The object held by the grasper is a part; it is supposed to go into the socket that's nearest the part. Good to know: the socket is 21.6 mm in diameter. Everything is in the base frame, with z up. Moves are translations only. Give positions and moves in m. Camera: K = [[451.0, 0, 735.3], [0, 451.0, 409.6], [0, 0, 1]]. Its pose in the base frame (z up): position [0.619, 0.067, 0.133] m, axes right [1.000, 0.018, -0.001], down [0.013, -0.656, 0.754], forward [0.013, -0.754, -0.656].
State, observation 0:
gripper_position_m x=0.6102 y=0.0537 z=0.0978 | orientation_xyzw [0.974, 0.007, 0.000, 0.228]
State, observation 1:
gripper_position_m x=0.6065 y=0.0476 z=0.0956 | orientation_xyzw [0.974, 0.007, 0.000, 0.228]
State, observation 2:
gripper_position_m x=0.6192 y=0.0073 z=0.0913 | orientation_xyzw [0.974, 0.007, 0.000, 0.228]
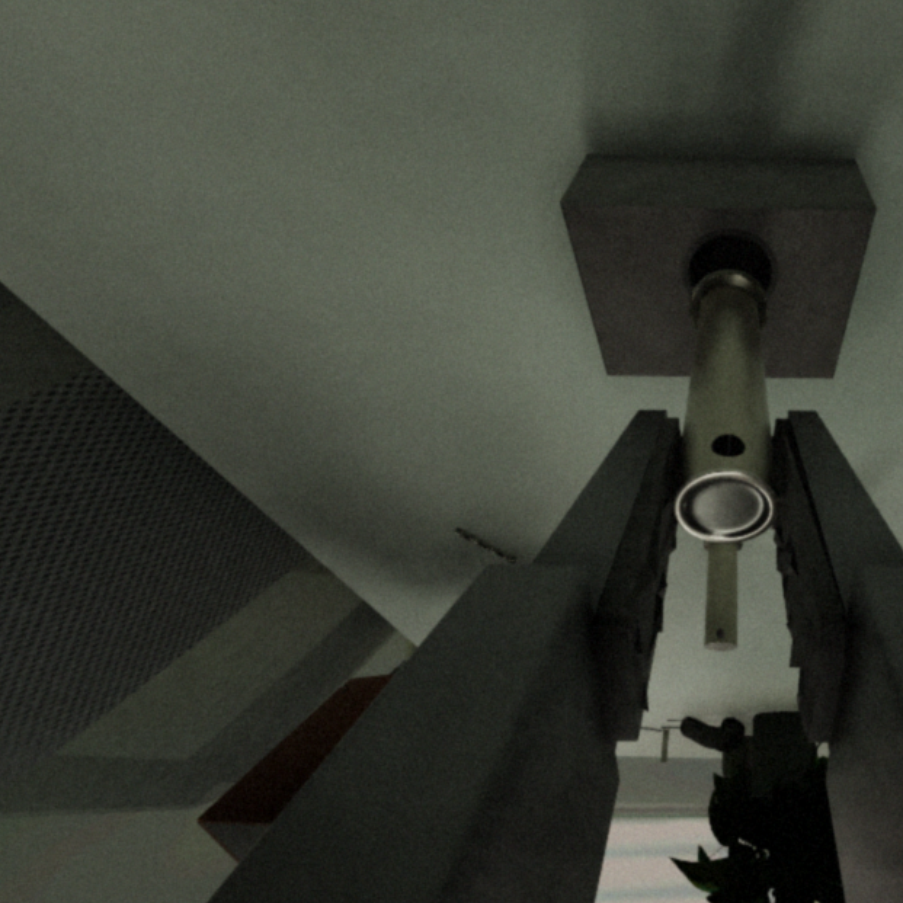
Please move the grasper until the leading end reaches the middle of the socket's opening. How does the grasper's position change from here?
x=0.0002 y=0.0000 z=-0.0138

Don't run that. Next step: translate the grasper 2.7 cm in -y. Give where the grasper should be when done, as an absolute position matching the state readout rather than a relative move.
x=0.6192 y=-0.0197 z=0.0913

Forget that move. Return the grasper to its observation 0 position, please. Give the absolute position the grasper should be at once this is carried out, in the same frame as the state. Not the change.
x=0.6102 y=0.0537 z=0.0978
